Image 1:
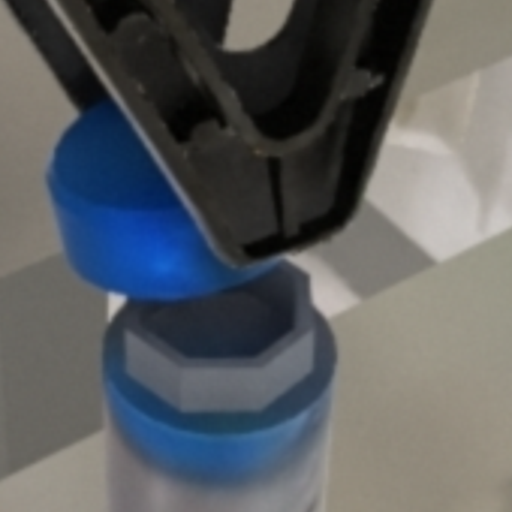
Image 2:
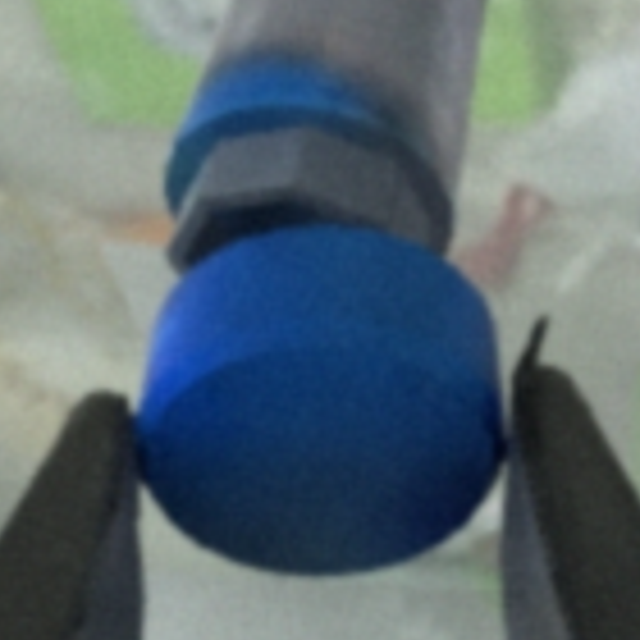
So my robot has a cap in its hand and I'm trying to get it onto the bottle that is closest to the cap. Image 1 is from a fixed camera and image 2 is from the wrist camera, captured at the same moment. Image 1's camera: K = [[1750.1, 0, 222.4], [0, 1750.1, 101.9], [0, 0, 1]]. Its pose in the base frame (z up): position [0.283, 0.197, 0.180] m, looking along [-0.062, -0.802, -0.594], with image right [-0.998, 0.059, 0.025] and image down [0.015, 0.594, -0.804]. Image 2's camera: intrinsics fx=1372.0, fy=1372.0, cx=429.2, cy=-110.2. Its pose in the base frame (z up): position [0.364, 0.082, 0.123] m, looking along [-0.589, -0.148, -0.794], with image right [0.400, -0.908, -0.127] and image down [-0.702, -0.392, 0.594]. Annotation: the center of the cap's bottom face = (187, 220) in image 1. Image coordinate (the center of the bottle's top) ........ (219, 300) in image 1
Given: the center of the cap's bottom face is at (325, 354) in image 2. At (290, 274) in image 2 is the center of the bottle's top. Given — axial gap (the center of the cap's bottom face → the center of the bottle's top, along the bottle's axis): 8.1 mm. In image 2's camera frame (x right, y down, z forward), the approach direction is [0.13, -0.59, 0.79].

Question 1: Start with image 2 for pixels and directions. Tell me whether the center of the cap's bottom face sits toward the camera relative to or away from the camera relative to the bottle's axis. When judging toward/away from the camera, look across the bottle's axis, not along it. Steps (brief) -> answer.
Image 2: leading end at (325, 354), bottle at (290, 274)
Image 1: leading end at (187, 220), bottle at (219, 300)
Let g be the gap along the axis, d the offset away from image 2's camera, and s the offset to the right in image 2
s ≈ 4.0 mm
In image 2 it looks 5.0 mm out along the axis: 0.81 g + 0.59 d - 0.01 s = 5.0
In image 1 it looks -3.5 mm across the axis (right is positive): 0.96 d - 0.3 s = -3.5
Solving: g = 8.0 mm, d = -2.4 mm
Answer: Toward
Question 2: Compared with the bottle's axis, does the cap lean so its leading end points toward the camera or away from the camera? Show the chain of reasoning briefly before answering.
If it were straight, the cap would be seen about 57° from end-on
It's seen about 48° from end-on
Its back end leans 57 - 48 = 9° toward the camera, so its leading end points away from the camera
Answer: Away
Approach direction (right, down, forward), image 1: [-0.03, 0.80, 0.59]
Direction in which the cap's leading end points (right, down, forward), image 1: [0.16, 0.84, 0.51]
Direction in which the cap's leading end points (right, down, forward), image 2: [-0.04, -0.50, 0.87]
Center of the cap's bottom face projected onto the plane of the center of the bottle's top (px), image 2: (344, 267)
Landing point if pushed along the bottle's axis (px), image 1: (186, 278)
